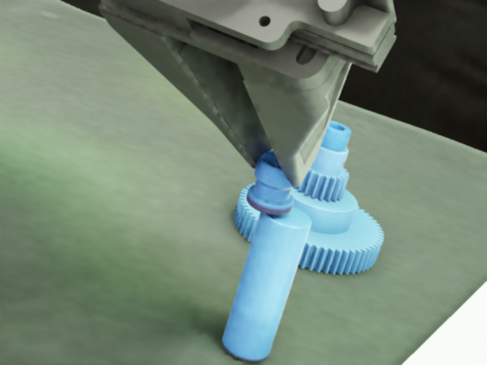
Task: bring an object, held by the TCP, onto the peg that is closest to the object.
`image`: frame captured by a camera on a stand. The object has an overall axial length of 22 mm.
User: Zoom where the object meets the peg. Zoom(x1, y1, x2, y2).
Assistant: zoom(190, 100, 330, 240)
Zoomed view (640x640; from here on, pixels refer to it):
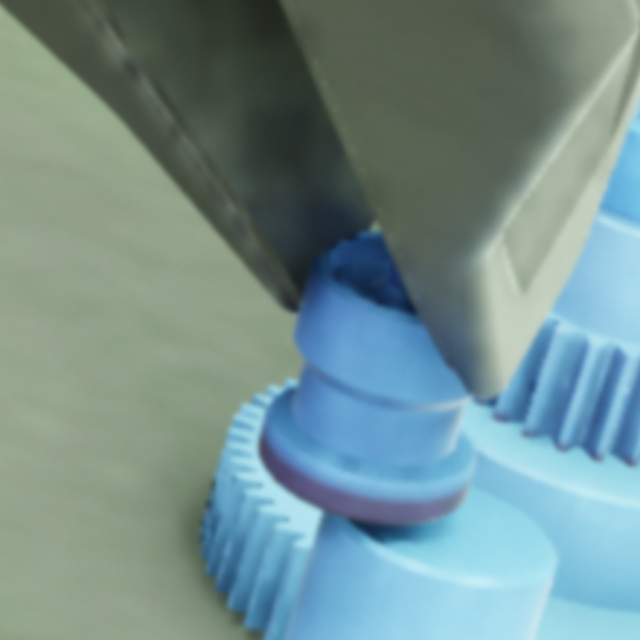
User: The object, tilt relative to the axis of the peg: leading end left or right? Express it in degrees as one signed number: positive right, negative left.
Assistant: 2
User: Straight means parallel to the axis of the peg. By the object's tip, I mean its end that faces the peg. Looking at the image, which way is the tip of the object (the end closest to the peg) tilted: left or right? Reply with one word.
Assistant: right
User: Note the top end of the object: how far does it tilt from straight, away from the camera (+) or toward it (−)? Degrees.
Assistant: -4°
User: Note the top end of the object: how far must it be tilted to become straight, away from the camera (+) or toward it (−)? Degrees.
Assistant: 4°
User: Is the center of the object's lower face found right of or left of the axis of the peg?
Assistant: Left
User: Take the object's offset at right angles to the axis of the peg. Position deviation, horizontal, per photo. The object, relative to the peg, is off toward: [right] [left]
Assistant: Left
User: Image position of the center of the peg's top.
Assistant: [444, 522]
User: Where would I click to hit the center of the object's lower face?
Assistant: [361, 474]
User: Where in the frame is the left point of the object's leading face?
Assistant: [257, 446]
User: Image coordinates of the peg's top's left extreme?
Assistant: [329, 487]
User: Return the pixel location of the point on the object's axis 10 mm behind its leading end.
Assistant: [394, 342]
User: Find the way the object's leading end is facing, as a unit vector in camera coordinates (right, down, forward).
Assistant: [-0.21, 0.88, 0.43]
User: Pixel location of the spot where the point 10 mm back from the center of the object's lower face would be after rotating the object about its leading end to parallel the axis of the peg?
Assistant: [402, 340]
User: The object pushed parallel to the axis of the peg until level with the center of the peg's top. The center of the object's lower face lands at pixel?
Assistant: [354, 494]
